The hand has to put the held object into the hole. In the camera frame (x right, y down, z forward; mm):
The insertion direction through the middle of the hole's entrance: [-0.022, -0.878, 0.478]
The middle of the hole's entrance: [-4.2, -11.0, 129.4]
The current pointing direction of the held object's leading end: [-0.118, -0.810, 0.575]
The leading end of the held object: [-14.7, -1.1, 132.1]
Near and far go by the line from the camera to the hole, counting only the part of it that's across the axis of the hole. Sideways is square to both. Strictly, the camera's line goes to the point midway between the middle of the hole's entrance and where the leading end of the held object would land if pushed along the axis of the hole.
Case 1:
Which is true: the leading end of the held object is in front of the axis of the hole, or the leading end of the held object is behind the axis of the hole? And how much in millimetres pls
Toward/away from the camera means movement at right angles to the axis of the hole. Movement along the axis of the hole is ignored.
7.8 mm behind

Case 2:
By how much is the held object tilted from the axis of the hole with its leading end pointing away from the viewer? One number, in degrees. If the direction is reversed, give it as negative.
7

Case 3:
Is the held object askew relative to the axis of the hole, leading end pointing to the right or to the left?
left

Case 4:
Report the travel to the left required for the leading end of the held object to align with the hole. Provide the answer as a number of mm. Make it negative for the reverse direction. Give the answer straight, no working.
-10.1
